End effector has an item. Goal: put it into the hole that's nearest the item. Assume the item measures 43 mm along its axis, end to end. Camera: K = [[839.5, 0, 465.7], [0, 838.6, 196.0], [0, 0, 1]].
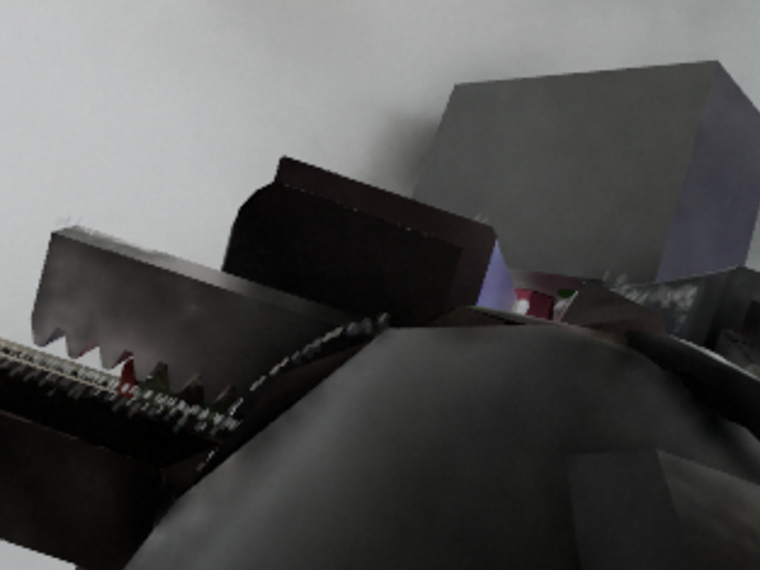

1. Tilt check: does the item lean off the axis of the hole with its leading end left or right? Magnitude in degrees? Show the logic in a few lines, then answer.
Leading end at (539, 296)
10 mm back along its center line: (523, 347)
If it were straight, that would be at (523, 346)
The difference has a component of 0.9 px right
At about 5.39 px/mm, that's 0.9 / 5.39 = 0.2 mm
Its back end leans asin(0.2 / 10) = 1° that way, so its leading end points left
Answer: left, 1°
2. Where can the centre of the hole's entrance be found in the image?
(590, 302)
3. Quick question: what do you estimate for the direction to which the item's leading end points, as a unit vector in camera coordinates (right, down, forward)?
[0.31, -0.92, 0.24]
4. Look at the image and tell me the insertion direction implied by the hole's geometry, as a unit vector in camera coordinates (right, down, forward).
[0.33, -0.90, 0.29]
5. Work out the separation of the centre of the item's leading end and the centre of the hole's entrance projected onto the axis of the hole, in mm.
1.7 mm
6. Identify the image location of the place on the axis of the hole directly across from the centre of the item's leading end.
(587, 311)
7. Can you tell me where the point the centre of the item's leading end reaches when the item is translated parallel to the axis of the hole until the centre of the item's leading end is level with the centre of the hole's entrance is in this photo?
(542, 288)
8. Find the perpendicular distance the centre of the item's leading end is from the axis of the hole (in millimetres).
9.5 mm
